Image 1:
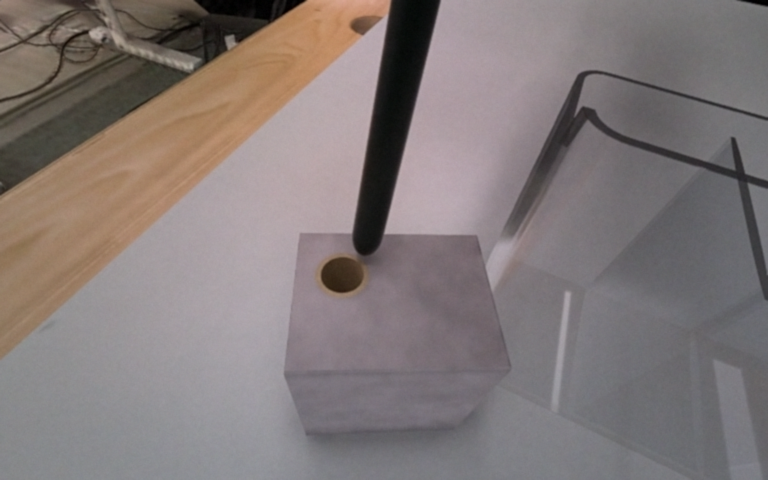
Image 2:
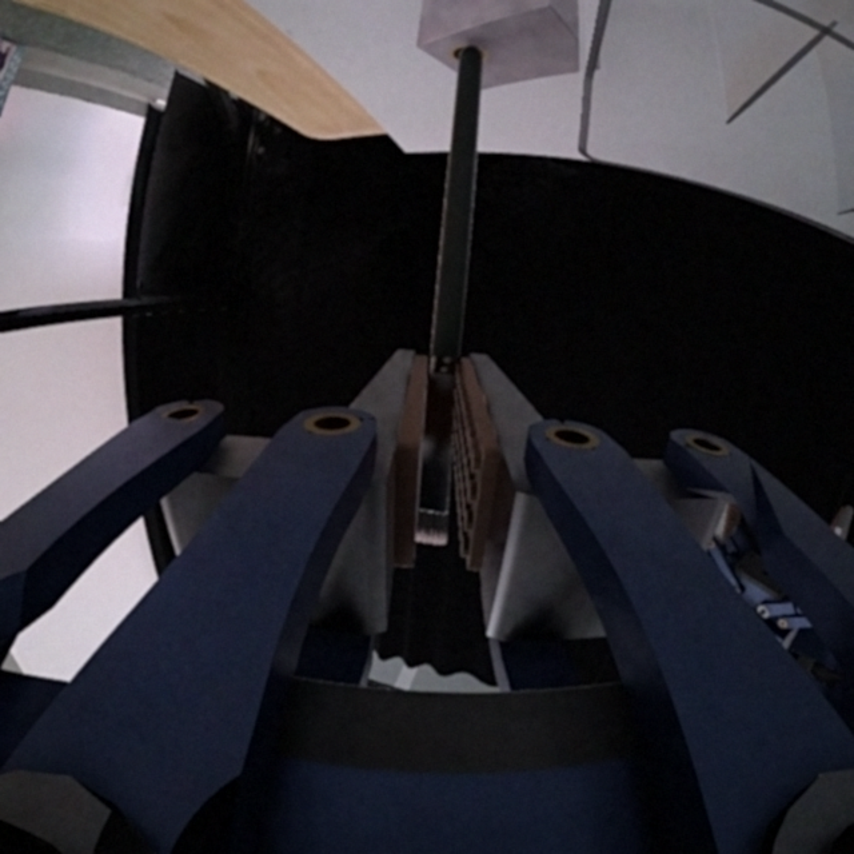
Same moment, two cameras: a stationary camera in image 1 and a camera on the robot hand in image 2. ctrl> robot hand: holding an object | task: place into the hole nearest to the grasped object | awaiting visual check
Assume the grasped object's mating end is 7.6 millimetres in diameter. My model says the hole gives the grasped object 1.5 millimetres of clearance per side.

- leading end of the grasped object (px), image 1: [364, 253]
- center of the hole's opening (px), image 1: [342, 274]
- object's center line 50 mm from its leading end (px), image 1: [407, 37]
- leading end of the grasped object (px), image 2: [471, 46]
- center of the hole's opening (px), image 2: [468, 55]
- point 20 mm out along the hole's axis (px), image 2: [464, 101]
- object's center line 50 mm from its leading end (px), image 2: [461, 170]
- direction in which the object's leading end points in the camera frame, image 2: [0.09, -0.99, -0.12]
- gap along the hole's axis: 1.5 mm
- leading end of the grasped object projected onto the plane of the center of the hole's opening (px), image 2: [472, 43]
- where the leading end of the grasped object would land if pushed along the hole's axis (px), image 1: [363, 256]
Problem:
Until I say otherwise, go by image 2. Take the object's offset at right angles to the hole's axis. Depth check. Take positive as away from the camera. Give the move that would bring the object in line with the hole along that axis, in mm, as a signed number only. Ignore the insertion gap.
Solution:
+7.5
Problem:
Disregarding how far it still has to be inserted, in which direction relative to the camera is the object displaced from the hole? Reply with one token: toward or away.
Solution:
toward
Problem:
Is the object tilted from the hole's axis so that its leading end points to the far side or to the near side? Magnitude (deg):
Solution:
far side, 10 deg
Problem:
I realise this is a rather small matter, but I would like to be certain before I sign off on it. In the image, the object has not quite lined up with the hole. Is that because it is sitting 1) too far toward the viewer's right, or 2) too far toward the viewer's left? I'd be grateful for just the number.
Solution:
1
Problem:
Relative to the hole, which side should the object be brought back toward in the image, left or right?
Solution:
Left
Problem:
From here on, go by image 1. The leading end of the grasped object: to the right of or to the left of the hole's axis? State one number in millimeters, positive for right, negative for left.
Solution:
5.2
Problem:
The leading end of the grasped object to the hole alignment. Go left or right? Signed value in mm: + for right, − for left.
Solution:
-5.2
